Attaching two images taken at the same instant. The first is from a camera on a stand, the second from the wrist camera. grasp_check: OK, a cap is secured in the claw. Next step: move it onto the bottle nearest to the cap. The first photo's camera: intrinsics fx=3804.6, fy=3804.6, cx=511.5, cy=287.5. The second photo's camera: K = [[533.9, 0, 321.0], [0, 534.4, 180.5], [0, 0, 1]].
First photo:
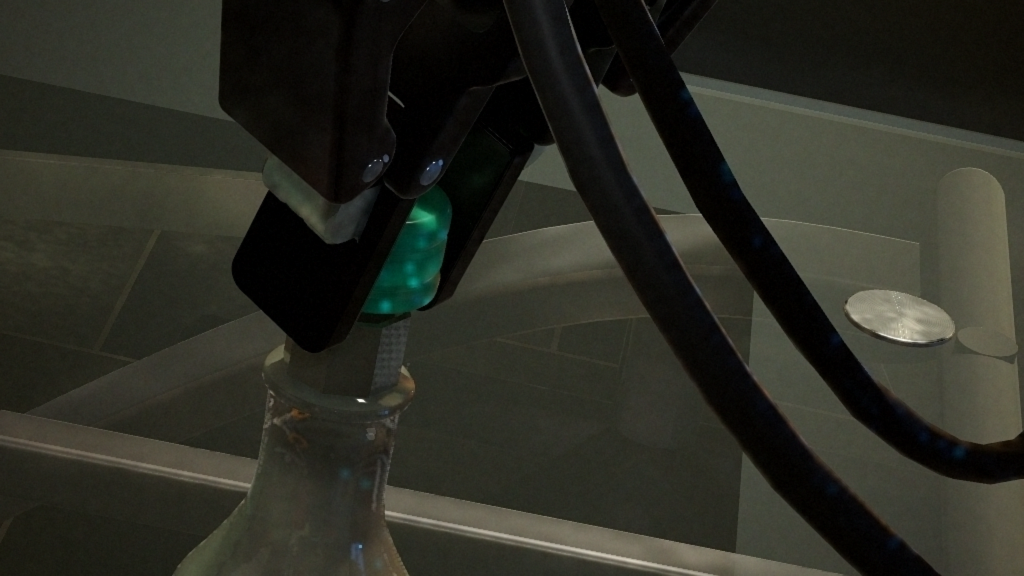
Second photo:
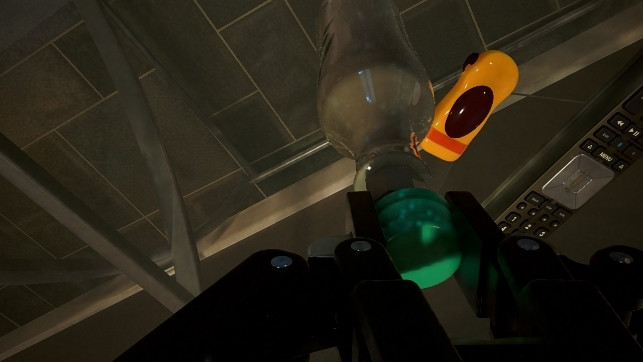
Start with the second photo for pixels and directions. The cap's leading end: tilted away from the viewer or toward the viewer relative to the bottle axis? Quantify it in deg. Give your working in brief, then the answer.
Leading end at [409, 220]
10 mm back along its center line: [414, 243]
If it were straight, that would be at [414, 243]
The difference has a component of 0.6 px toward the viewer
At about 2.49 px/mm, that's 0.6 / 2.49 = 0.2 mm
Its rear end leans asin(0.2 / 10) = 1° that way, so its leading end points away from the viewer
Answer: 1° away
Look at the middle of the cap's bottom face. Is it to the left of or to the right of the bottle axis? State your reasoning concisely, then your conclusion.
Leading end at [409, 220], bottle at [398, 214]
Gap along the axis ≈ 5.7 mm
Pushed straight on, it lands at [406, 208]
Its miss has a component of 9.1 px to the right
Scale that way ≈ 3.23 px/mm
Offset = 9.1 / 3.23 = 2.8 mm
Answer: Right
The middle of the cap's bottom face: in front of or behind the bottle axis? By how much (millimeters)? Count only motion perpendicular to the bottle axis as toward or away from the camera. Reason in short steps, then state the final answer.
The second photo: leading end at [409, 220], bottle at [398, 214]
The first photo: leading end at [361, 278], bottle at [353, 299]
Let g be the gap along the axis, d the offset away from the second photo's camera, and s the offset to the right in the second photo
s ≈ 2.8 mm
In the second photo it looks 2.4 mm out along the axis: 0.66 g + 0.75 d - 0.01 s = 2.4
In the first photo it looks 0.8 mm across the axis (right is positive): -0.94 d - 0.34 s = 0.8
Solving: g = 5.8 mm, d = -1.9 mm
Answer: 1.9 mm in front
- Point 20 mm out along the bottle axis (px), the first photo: [372, 194]
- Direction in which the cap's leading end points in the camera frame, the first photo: [-0.20, 0.88, 0.44]
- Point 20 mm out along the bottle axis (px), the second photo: [407, 260]
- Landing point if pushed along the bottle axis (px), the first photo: [356, 308]
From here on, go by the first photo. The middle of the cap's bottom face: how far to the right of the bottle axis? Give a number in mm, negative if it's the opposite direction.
+0.8
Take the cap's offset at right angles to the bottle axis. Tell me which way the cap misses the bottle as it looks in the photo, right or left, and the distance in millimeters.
Right, 0.8 millimeters
